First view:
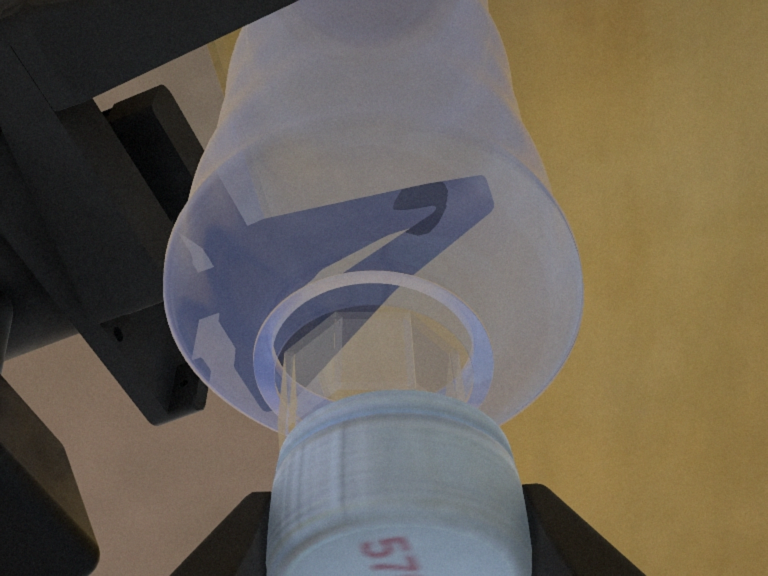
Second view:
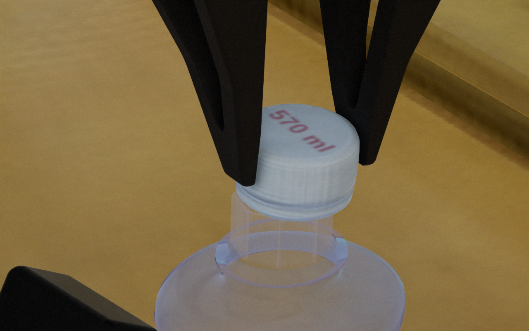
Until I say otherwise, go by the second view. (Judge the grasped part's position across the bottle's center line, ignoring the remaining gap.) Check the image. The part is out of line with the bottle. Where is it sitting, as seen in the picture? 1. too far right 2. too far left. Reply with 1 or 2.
1

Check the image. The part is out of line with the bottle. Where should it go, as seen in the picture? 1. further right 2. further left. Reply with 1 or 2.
2

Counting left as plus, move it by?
3 mm

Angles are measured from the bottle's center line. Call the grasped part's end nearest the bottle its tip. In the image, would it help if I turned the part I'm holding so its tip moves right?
Yes

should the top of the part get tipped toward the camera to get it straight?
no

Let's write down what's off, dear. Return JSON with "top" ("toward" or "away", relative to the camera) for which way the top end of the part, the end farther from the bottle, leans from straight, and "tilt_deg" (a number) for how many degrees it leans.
{"top": "toward", "tilt_deg": 5}

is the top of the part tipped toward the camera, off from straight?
yes
